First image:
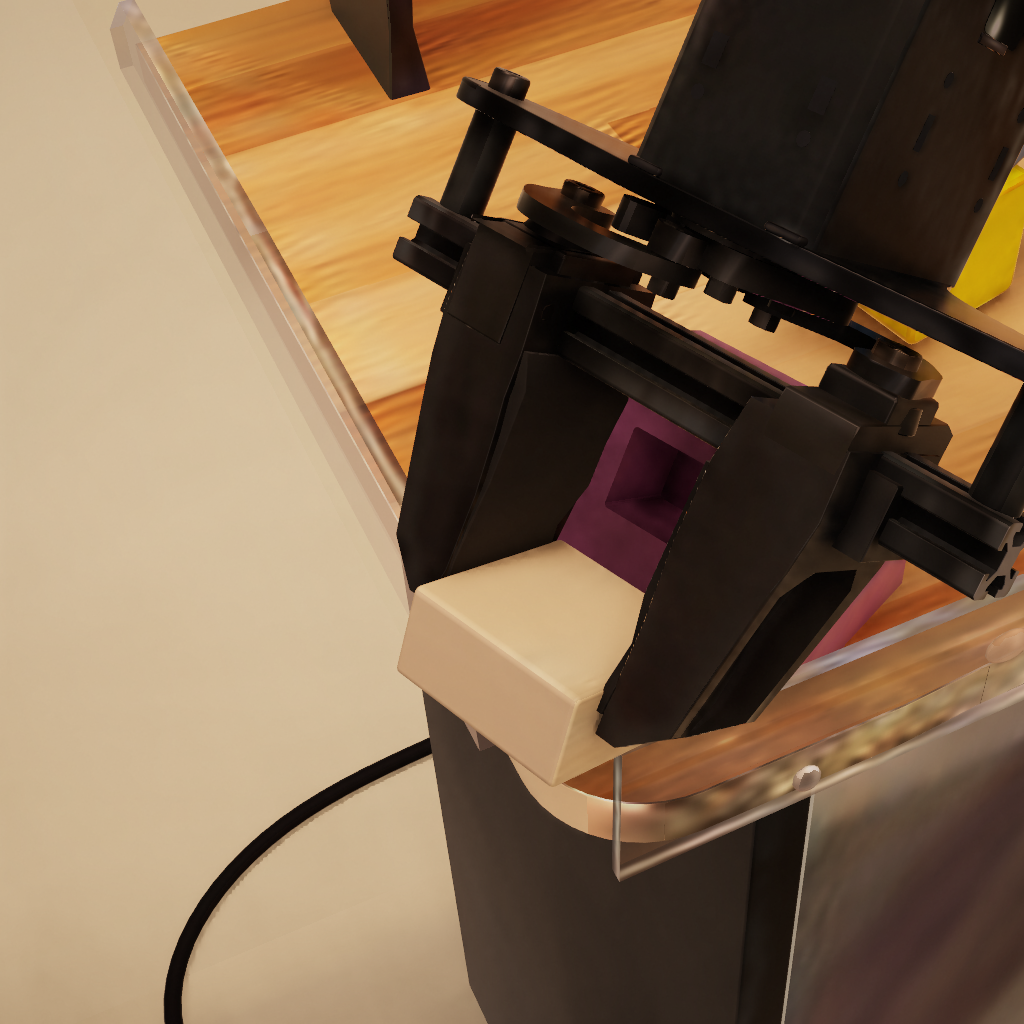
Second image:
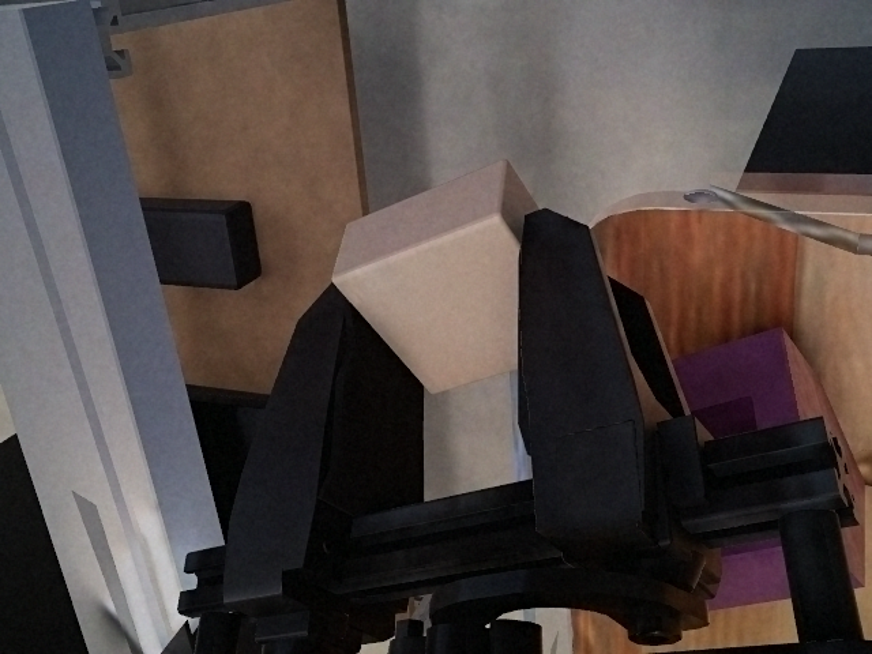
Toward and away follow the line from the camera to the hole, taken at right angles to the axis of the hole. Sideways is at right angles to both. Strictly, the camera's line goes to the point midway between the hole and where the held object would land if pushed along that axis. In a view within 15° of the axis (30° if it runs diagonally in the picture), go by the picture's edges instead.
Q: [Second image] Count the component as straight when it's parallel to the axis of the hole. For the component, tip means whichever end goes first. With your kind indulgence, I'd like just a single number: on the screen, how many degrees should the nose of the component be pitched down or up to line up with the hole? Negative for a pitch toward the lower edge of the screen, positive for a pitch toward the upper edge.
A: +8°
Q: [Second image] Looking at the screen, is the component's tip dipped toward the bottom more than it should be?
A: Yes
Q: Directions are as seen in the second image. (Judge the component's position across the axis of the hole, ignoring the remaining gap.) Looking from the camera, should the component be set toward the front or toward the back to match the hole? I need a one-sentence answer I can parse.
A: It should be set toward the front.
